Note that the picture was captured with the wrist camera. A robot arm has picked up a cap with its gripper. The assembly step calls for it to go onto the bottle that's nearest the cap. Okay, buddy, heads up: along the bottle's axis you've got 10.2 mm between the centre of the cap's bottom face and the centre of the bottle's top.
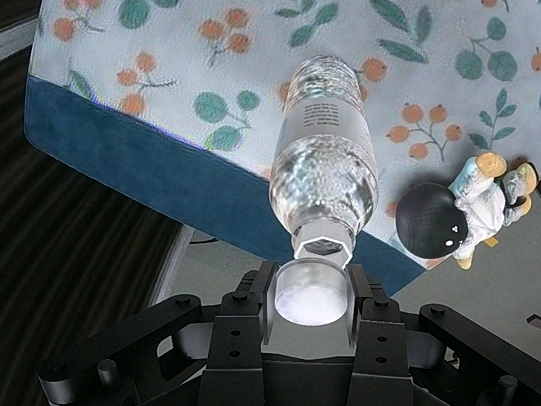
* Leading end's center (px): [311, 281]
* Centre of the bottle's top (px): [323, 256]
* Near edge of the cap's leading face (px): [311, 256]
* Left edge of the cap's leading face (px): [275, 280]
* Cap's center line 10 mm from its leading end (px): [310, 300]
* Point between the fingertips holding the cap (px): [311, 288]
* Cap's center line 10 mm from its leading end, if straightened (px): [310, 300]
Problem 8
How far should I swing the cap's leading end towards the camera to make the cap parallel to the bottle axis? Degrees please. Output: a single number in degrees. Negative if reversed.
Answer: 2
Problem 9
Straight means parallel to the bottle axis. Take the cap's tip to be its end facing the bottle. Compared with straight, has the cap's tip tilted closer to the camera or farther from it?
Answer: Farther from the camera.
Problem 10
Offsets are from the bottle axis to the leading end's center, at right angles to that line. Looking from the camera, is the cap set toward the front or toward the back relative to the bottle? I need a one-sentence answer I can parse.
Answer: It is set toward the back.
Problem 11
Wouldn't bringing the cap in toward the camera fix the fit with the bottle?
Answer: Yes
